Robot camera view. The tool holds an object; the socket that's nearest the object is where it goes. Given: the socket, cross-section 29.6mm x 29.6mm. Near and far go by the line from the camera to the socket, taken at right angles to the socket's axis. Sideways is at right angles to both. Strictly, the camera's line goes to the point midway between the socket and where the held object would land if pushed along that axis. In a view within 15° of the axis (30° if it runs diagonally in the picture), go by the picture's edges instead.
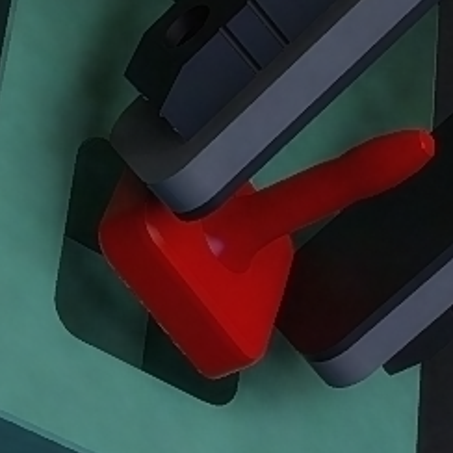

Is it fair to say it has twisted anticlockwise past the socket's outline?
No
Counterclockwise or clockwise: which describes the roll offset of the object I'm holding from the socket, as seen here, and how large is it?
Clockwise, 19°.
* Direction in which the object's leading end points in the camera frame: [-0.74, 0.27, 0.61]
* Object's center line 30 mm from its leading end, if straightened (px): [347, 156]
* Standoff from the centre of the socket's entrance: 4.4 mm
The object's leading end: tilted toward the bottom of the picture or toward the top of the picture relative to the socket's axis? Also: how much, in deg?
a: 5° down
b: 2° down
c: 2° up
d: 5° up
d
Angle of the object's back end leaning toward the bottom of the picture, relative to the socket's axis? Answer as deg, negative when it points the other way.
+5
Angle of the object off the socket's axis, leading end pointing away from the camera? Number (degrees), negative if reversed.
-11
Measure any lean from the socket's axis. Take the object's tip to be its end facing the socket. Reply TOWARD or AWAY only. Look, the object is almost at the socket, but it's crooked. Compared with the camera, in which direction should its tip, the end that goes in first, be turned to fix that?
AWAY
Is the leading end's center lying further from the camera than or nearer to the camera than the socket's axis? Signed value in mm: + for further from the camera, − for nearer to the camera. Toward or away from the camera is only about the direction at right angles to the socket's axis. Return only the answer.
-0.5
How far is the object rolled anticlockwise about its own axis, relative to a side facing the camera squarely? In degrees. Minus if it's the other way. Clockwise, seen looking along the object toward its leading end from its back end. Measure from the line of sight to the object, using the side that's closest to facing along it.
+27
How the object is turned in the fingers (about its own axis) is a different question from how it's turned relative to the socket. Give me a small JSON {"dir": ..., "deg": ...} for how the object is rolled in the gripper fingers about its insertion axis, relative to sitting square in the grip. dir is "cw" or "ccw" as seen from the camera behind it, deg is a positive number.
{"dir": "cw", "deg": 7}
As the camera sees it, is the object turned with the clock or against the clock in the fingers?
with
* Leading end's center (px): [175, 256]
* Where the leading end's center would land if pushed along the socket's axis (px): [153, 269]
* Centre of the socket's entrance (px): [158, 271]
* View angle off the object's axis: 58°
